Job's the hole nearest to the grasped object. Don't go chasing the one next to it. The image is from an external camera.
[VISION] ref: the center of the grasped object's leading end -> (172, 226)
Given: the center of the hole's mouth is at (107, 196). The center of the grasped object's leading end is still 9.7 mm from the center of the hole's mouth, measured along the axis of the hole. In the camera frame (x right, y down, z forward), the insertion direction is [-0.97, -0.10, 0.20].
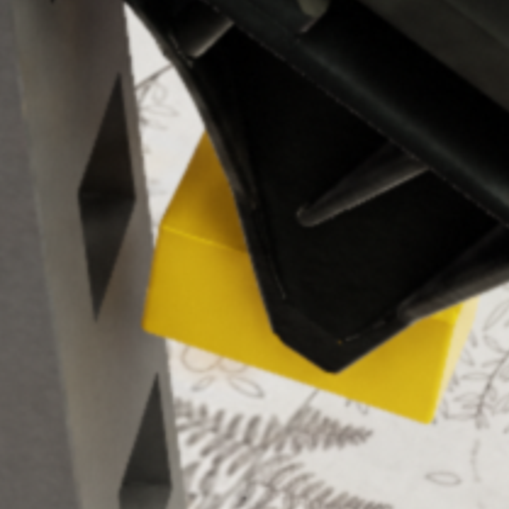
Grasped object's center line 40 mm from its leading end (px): (407, 303)
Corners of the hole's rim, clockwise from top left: (119, 69), (136, 200), (95, 324), (77, 193)
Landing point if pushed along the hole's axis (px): (114, 220)
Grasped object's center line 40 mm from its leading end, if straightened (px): (415, 250)
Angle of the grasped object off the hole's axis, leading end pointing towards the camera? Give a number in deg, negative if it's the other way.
+5
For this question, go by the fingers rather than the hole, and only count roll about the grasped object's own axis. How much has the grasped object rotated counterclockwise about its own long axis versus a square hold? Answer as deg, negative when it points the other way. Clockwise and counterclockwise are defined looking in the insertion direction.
-1
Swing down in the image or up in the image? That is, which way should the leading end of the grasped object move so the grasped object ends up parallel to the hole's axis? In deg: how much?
Down, 13°
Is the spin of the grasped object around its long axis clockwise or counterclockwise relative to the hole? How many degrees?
Clockwise, 1°
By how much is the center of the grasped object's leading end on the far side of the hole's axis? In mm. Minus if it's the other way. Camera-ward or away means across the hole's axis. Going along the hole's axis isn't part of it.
+6.6
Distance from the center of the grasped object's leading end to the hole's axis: 7.5 mm
